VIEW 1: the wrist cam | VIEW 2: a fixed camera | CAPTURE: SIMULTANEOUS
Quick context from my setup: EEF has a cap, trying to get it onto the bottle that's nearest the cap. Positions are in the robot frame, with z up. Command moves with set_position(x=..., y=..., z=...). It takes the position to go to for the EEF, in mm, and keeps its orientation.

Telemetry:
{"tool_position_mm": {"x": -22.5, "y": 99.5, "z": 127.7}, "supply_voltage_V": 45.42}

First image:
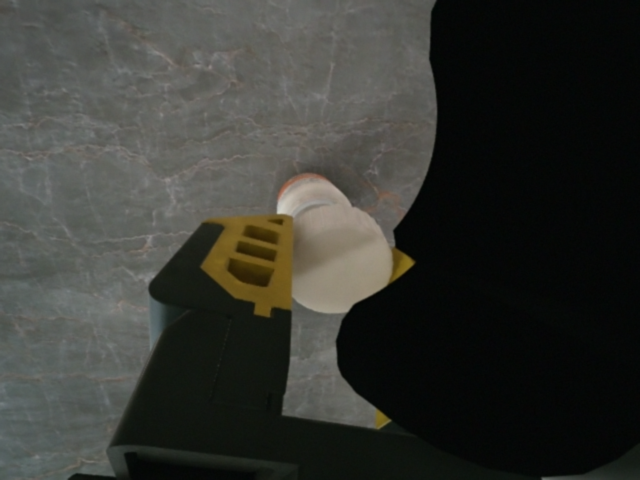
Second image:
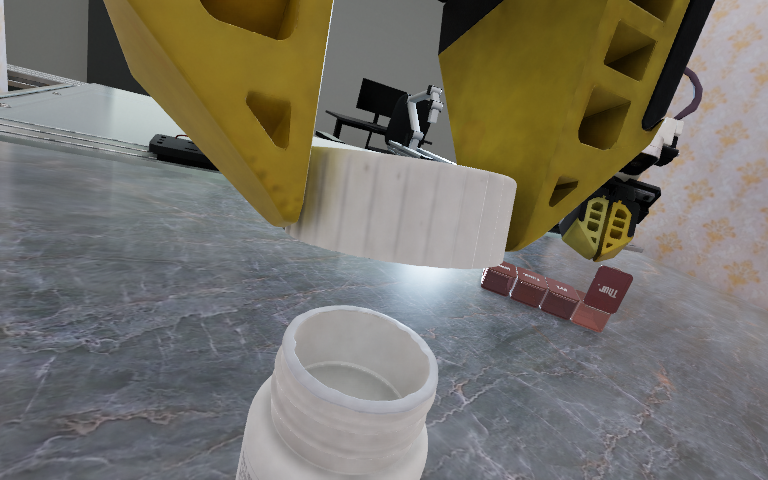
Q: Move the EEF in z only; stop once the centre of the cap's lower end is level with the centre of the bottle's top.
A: set_position(x=-22.5, y=99.5, z=100.6)
